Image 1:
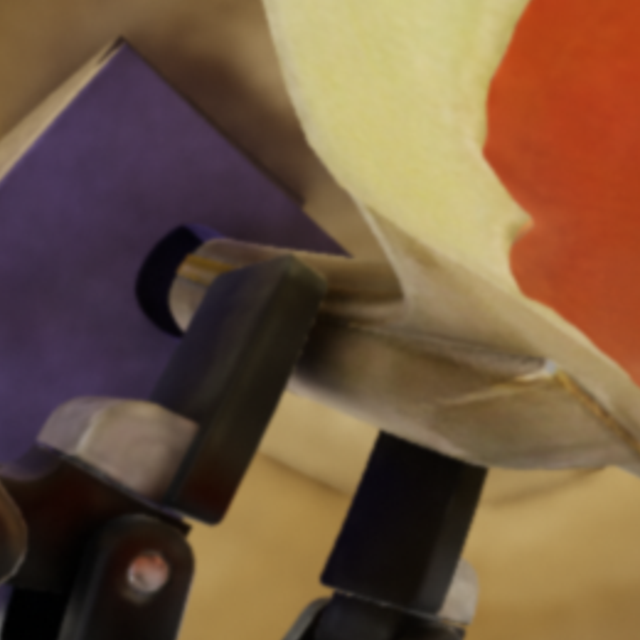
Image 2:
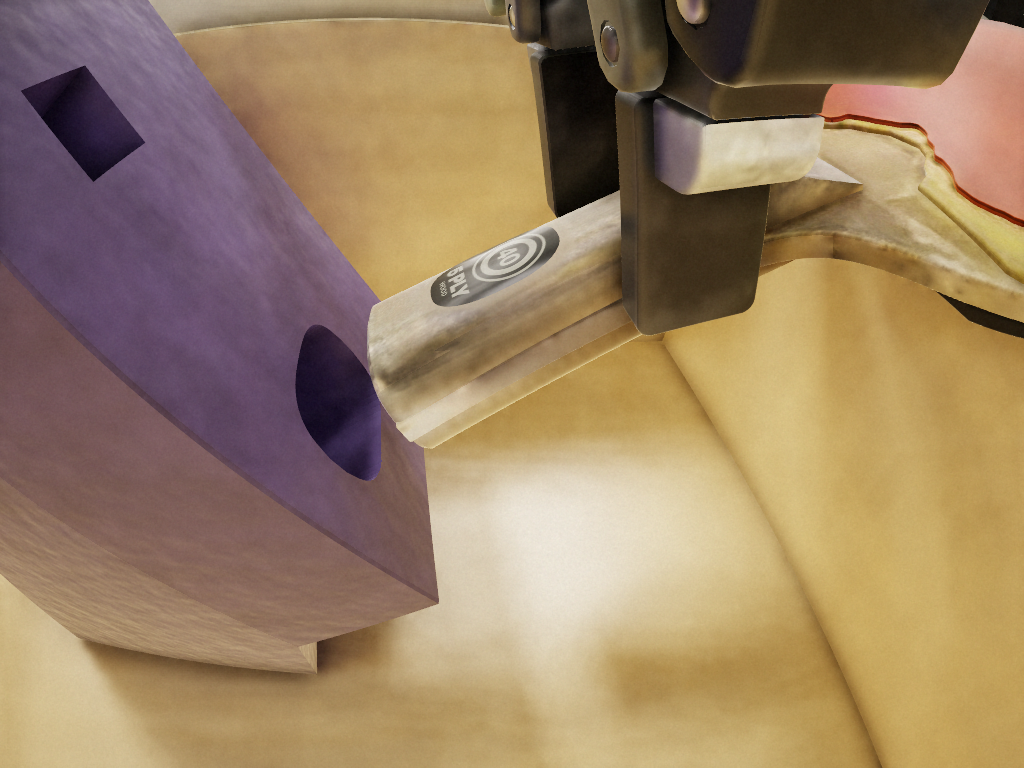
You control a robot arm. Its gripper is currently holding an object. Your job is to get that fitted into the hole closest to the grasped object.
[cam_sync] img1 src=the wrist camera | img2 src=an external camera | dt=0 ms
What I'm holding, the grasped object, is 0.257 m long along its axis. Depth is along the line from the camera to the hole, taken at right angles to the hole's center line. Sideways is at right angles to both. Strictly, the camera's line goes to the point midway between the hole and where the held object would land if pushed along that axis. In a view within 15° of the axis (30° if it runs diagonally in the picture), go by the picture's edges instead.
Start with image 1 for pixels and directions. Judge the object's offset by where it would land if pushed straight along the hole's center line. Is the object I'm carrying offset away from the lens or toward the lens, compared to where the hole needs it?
It's offset away from the lens.
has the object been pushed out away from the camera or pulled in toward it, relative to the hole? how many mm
pushed out away from the camera, 1.7 mm
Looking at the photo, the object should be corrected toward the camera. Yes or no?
Yes
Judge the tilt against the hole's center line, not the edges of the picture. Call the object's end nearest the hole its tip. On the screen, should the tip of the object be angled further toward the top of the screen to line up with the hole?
Yes
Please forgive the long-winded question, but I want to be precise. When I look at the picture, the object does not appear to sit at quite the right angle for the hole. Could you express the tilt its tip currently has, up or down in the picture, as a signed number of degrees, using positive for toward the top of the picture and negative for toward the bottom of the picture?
-2°
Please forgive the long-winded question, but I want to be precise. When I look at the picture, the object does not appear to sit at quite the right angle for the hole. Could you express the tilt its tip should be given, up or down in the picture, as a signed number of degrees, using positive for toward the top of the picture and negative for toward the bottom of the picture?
+2°
